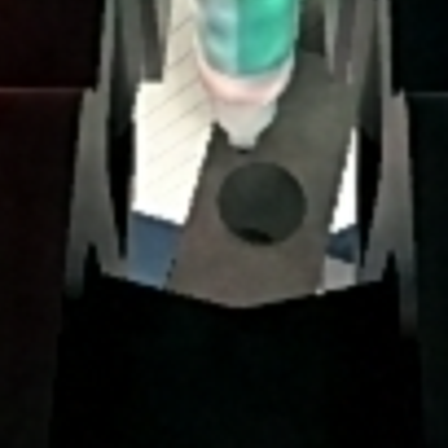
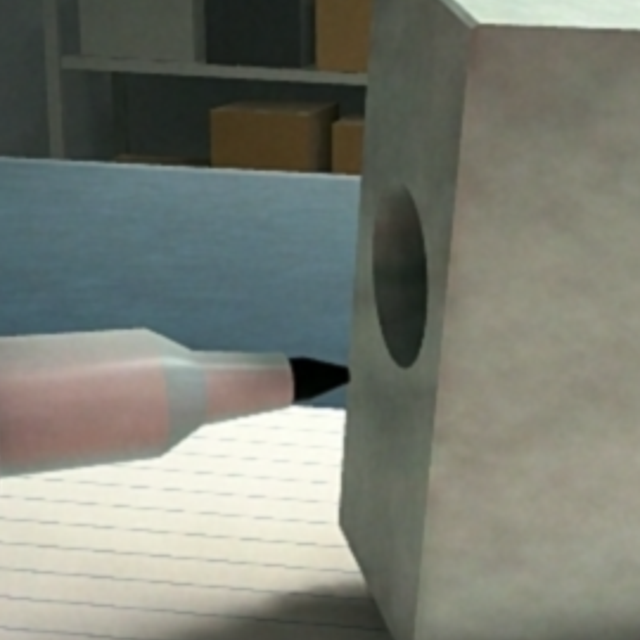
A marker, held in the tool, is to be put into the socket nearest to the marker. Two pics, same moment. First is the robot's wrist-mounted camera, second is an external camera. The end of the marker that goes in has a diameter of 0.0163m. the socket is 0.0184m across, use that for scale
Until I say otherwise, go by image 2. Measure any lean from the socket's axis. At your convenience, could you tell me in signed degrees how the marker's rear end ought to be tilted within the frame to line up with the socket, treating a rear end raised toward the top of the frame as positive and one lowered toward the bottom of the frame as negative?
+2°
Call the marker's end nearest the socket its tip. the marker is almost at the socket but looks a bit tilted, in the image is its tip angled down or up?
its tip is angled up.
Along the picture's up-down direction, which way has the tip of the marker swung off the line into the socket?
Upward
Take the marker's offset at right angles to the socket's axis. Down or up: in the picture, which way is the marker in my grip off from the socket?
down
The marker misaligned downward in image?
Yes
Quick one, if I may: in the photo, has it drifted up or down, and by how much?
Down, 9 mm
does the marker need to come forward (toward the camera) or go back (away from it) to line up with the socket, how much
back, 2 mm
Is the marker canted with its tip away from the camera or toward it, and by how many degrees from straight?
Tip away from the camera, 4°
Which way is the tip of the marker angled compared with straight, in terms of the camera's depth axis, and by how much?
Away from the camera, 4°
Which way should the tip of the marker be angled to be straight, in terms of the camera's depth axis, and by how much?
Toward the camera, 4°
